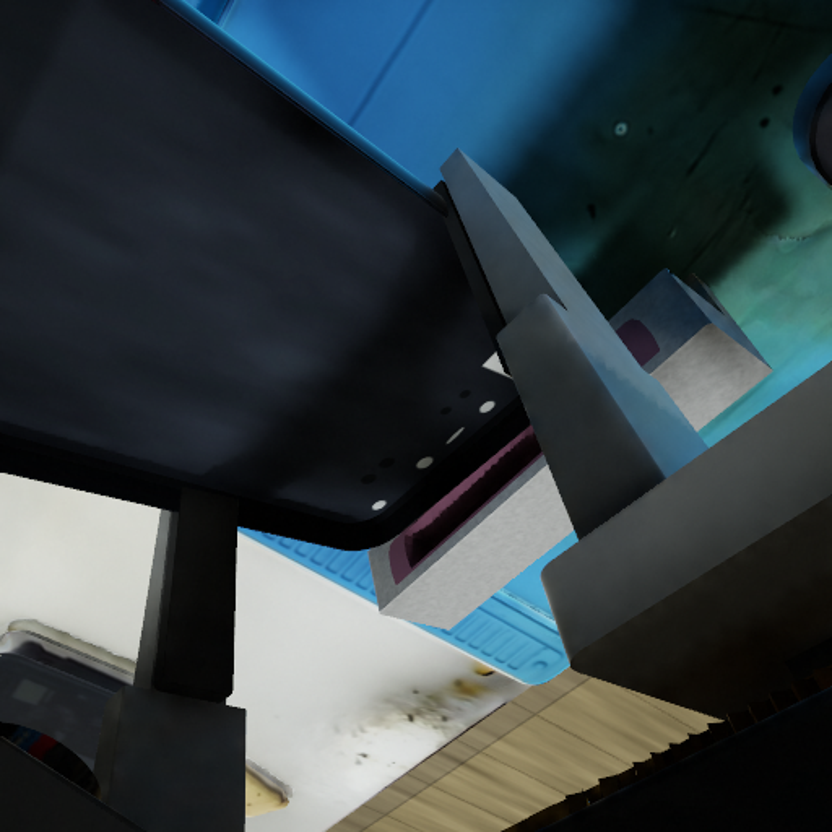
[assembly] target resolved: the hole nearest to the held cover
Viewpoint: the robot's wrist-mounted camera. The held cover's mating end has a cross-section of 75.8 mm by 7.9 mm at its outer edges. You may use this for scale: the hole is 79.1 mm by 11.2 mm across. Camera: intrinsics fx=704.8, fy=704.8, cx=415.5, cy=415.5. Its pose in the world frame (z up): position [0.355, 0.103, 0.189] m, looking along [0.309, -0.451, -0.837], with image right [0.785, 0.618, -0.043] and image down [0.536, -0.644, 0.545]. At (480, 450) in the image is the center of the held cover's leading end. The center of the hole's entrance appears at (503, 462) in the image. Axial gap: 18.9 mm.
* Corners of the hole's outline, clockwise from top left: (401, 536), (613, 336), (635, 368), (410, 569)
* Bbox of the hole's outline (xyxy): [401, 336, 635, 569]
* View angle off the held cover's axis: 42°
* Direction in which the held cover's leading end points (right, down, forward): [0.69, 0.30, 0.66]
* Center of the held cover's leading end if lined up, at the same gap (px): (447, 438)
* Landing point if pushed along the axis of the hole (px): (538, 476)

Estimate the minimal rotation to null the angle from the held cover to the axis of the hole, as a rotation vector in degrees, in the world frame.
[1, -6, 4]

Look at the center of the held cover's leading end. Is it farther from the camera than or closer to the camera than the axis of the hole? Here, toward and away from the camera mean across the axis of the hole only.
Closer

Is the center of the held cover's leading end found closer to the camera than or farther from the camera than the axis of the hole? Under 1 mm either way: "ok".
Closer

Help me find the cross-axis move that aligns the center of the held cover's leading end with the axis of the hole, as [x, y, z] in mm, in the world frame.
[-3.3, -7.3, -9.8]

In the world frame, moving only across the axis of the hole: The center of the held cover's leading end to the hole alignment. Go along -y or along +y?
-y

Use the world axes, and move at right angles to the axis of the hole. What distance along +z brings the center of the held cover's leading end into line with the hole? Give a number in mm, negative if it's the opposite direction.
-9.8

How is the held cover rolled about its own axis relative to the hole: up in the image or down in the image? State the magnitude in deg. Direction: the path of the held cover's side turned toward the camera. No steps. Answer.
Down, 1°

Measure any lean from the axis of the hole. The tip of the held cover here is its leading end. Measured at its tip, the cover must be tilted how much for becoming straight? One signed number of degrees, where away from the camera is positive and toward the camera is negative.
-8°
